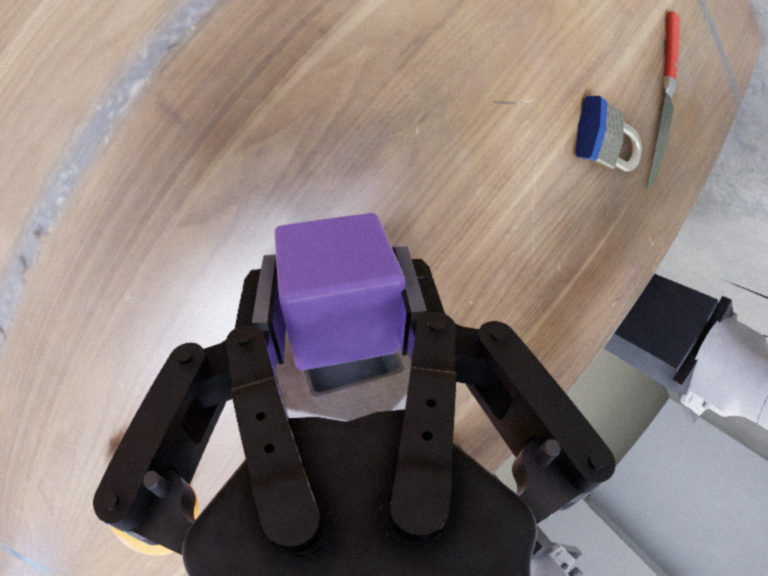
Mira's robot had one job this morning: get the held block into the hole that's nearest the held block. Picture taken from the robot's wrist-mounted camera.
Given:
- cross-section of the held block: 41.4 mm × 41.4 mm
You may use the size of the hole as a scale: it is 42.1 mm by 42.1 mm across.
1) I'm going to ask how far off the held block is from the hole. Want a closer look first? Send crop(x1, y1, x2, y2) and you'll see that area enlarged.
crop(180, 180, 470, 470)
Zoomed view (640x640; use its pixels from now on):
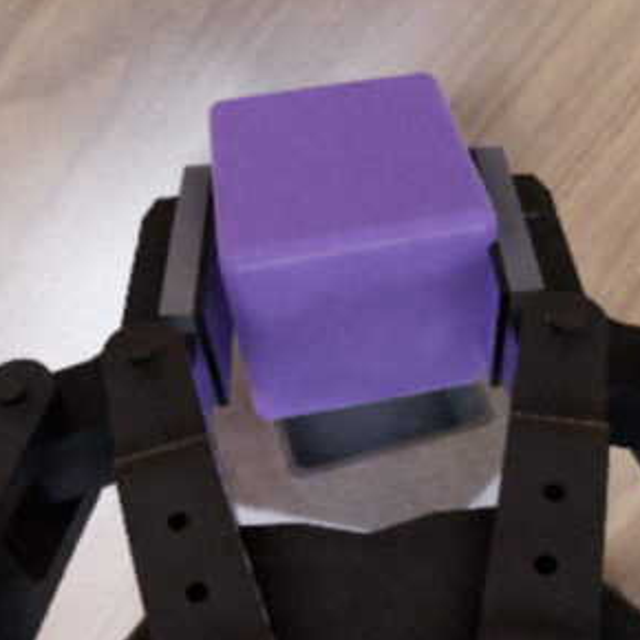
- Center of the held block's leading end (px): (352, 320)
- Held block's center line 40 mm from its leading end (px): (340, 157)
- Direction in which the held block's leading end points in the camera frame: [-0.03, 0.71, 0.70]
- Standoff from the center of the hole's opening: 28.5 mm
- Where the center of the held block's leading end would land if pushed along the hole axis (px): (358, 398)
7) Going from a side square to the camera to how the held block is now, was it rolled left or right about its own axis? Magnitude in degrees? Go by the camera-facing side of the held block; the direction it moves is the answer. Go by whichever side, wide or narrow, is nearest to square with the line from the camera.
Right, 6°
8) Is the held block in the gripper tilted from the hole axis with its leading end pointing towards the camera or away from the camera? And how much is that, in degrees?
Towards, 3°
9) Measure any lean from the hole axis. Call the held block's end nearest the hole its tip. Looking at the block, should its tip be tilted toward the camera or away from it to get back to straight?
away
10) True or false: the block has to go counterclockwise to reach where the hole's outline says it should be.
True.
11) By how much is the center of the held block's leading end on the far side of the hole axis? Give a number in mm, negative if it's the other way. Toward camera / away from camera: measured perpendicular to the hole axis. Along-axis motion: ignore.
-8.5
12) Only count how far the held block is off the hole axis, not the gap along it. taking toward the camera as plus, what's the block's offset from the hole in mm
+8.5 mm
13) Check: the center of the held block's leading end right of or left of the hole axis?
Left
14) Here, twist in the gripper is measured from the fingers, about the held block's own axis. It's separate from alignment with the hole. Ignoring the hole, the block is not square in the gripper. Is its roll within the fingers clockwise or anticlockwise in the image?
Anticlockwise
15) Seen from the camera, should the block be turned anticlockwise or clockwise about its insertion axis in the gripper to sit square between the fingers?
Clockwise
